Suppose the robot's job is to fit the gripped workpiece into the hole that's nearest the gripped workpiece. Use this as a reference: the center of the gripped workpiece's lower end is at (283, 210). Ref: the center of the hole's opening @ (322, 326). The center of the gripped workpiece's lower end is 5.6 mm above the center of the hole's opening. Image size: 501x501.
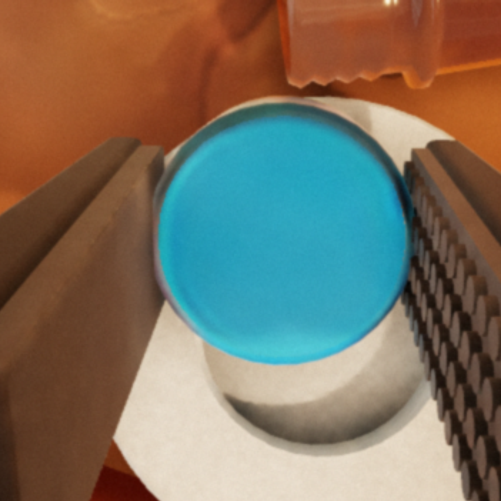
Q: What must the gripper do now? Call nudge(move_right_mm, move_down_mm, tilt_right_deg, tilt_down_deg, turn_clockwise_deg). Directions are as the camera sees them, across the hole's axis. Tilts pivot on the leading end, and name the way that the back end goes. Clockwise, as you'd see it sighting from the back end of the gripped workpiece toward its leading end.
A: nudge(5.8, 16.5, 2, -18, 0)
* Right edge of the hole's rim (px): (450, 326)
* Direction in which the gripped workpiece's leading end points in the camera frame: [0.03, -0.23, 0.97]
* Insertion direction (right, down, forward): [0.00, 0.09, 1.00]
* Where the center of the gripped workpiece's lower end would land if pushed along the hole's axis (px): (282, 216)
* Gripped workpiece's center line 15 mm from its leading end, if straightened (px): (285, 193)
